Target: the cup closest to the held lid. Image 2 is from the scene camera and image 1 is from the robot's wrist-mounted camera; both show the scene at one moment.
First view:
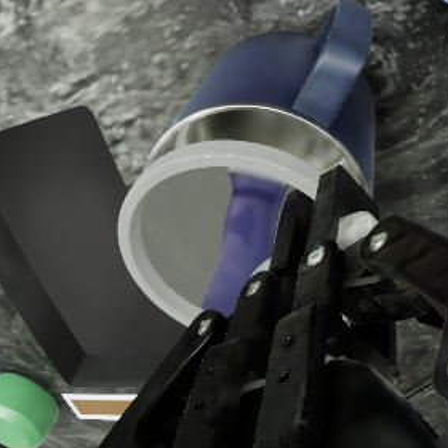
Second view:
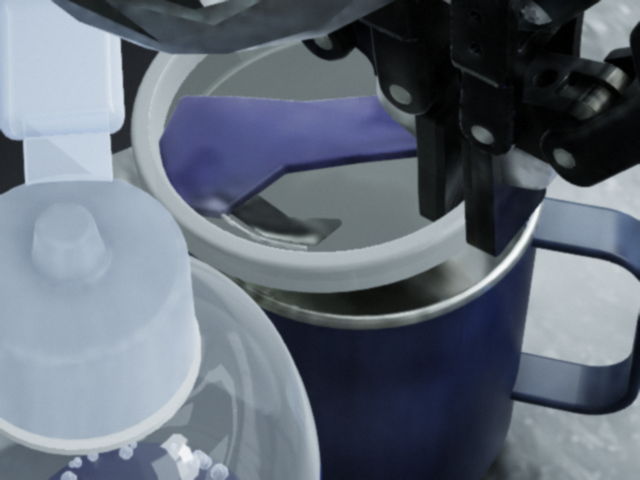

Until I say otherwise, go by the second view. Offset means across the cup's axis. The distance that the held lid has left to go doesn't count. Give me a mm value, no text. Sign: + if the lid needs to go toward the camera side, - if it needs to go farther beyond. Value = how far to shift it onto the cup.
-0.6

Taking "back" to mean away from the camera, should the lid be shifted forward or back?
back

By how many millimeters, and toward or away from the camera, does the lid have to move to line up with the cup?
0.6 mm away from the camera.

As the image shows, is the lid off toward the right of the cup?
No

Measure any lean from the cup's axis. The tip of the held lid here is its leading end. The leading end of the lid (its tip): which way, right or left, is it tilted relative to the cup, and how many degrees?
Right, 5°

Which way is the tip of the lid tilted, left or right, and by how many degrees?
Right, 5 degrees

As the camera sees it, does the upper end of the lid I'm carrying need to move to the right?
Yes
